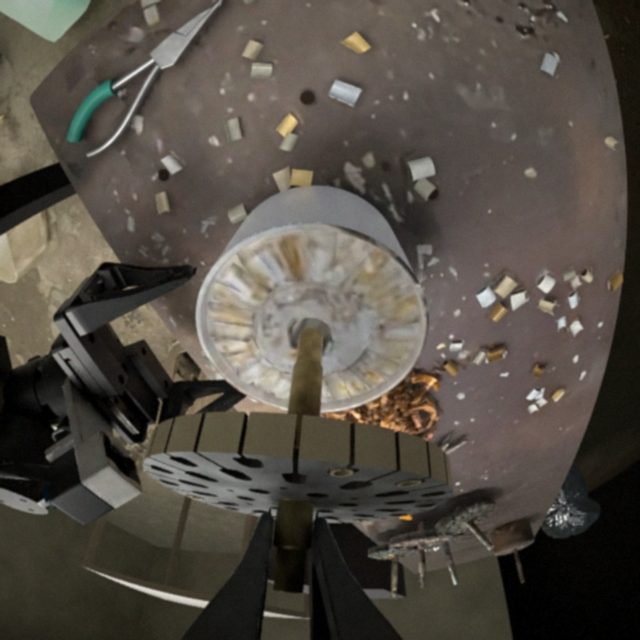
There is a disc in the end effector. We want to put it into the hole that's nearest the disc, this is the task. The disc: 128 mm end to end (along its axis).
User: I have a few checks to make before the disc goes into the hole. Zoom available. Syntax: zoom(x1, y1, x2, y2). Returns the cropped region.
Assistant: zoom(240, 260, 400, 420)
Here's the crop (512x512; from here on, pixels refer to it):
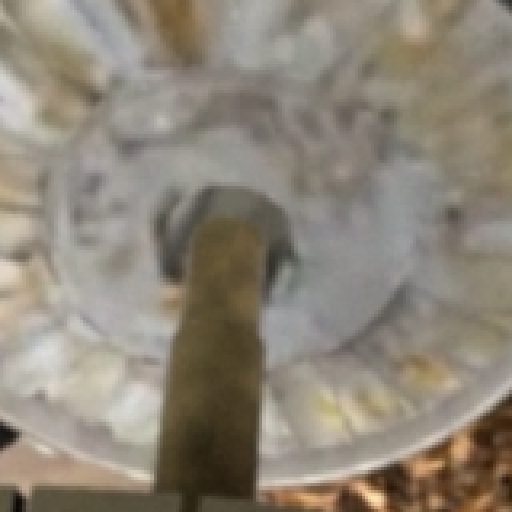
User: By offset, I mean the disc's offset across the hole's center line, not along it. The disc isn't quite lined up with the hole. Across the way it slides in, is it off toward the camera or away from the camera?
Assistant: toward
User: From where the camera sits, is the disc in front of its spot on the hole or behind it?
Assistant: in front
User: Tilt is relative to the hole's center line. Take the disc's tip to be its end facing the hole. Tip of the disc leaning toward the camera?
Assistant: Yes
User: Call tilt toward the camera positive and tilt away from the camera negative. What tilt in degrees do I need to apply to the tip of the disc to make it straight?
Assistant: -13°
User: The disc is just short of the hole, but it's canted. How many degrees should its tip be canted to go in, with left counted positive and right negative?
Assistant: +2°
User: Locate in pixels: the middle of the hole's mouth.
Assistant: x=227, y=245
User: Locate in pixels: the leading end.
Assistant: x=228, y=241
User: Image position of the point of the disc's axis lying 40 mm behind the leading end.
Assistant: x=208, y=447
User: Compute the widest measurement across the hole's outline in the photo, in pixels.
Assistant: 144 px
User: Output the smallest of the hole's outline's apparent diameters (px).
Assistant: 112 px
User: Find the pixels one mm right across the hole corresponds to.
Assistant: 5.7
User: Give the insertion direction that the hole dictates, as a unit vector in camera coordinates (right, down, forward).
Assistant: [0.02, -0.58, 0.82]
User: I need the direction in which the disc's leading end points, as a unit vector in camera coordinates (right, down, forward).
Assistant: [0.06, -0.74, 0.67]
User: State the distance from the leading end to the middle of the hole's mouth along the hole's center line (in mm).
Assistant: 2.1 mm
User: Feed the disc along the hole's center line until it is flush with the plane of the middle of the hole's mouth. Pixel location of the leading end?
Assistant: x=228, y=233
